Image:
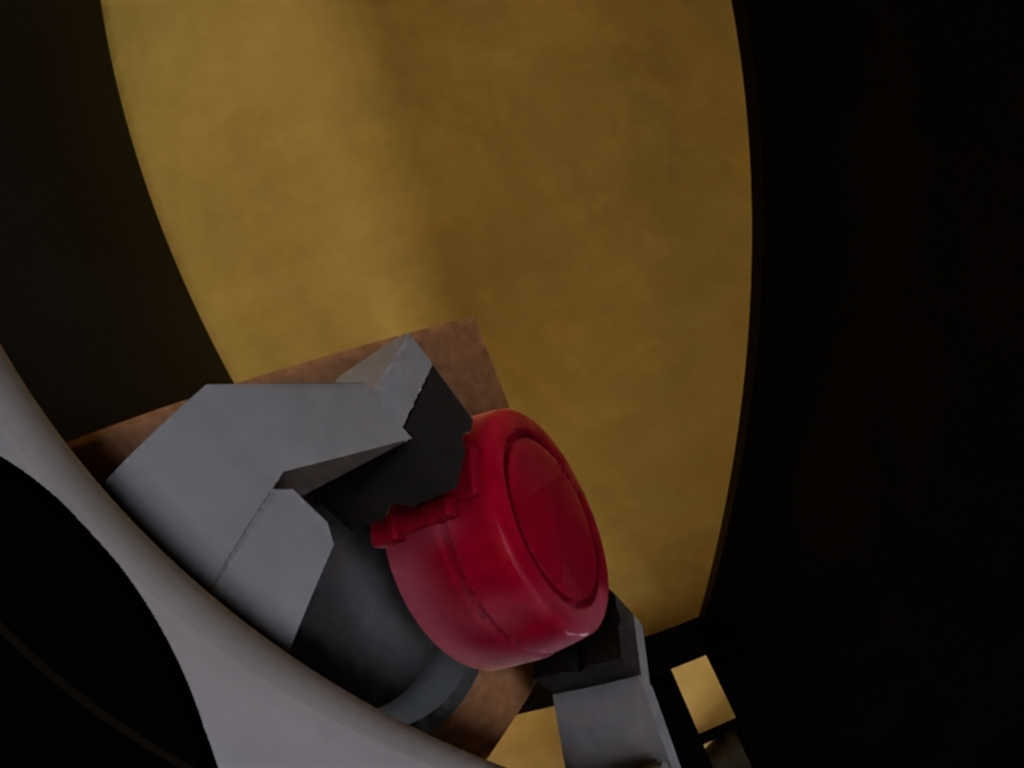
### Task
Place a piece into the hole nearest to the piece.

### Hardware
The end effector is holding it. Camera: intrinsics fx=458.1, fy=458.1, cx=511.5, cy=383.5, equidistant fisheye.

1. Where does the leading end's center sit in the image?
[464, 548]
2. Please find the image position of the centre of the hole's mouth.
[391, 601]
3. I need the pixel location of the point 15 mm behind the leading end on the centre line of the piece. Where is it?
[538, 521]
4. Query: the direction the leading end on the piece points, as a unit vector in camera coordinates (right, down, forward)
[-0.84, 0.45, 0.32]
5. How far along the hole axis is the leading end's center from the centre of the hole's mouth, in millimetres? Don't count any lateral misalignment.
7.7 mm
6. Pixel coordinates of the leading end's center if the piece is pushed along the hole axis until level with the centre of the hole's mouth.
[434, 550]
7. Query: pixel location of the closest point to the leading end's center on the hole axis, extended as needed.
[422, 604]
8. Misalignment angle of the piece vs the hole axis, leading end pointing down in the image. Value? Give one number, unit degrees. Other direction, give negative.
14
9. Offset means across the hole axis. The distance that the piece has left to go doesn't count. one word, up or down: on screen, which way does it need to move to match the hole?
down
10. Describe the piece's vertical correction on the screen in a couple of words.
Move it down
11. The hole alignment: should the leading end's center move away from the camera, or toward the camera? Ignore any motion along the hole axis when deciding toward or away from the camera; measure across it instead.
toward
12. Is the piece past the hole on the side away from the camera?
Yes
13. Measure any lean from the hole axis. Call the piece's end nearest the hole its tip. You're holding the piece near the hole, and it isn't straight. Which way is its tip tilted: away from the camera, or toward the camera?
toward
